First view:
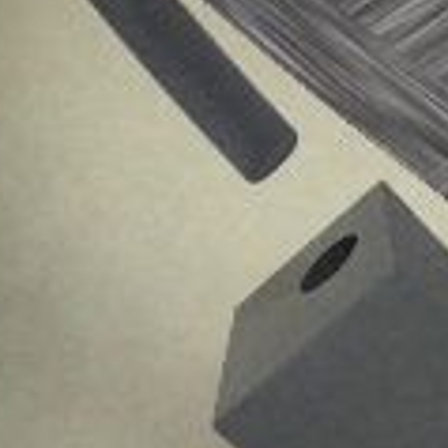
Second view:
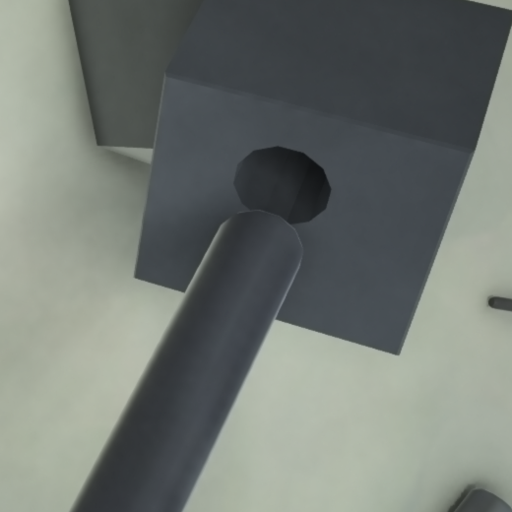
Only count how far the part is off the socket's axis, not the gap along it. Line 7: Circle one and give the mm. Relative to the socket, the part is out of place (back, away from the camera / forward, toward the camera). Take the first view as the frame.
Forward, toward the camera, 2.6 mm
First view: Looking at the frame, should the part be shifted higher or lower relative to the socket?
Lower
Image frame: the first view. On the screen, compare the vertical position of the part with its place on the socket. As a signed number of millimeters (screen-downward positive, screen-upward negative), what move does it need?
+5.3 mm
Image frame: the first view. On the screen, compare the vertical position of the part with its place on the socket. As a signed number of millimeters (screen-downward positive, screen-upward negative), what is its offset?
-5.3 mm
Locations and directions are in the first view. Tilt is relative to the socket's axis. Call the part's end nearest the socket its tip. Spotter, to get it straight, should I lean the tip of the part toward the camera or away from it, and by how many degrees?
Away from the camera, 3.5°
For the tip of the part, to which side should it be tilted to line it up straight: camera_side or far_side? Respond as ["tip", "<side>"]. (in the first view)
["tip", "far_side"]
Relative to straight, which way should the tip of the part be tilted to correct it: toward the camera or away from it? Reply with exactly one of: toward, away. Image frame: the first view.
away
